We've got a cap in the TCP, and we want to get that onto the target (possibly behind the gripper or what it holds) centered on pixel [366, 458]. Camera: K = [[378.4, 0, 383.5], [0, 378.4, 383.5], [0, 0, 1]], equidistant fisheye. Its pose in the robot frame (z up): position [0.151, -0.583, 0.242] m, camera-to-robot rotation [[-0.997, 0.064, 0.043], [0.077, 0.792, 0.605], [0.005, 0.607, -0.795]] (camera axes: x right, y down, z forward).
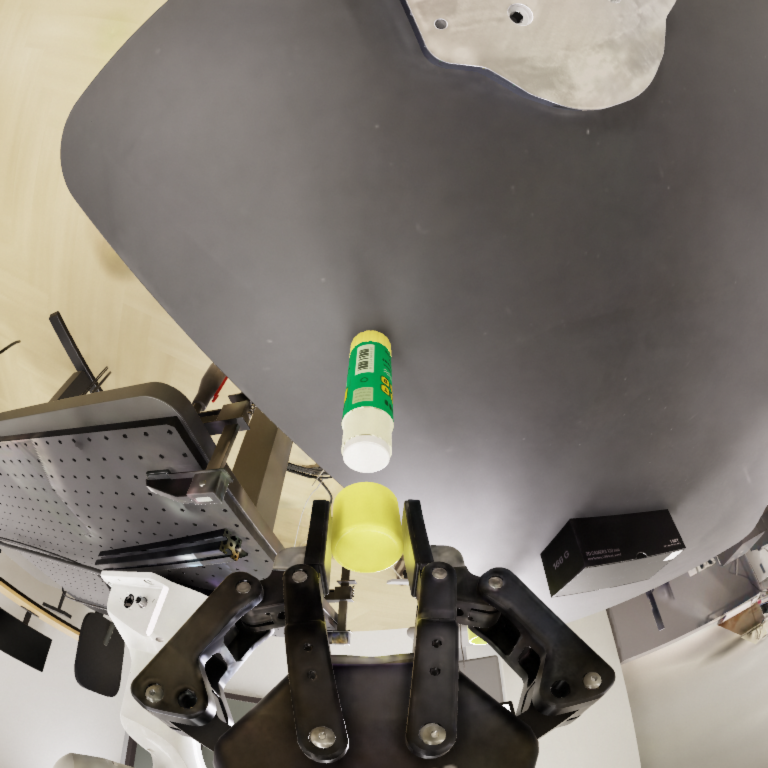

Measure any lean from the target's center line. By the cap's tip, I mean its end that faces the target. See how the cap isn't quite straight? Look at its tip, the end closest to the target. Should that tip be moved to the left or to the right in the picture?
Right

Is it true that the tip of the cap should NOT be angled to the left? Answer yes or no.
yes

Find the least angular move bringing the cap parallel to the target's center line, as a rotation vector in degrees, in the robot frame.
[-16, 5, 0]

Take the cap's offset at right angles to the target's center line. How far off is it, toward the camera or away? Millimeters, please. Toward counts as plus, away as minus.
-2 mm

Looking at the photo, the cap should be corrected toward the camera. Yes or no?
Yes

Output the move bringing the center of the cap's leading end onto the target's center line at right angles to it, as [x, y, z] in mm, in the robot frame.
[0.3, -1.6, 0.0]

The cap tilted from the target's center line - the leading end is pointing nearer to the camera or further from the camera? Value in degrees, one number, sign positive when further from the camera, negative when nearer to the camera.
16

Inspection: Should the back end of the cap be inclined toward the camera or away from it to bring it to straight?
The back end should be inclined 16° away from the camera.
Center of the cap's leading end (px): (365, 507)
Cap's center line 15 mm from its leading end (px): (366, 528)
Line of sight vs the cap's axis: 40°
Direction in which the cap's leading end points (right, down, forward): [-0.06, -0.36, 0.93]
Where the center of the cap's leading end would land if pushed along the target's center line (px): (367, 460)
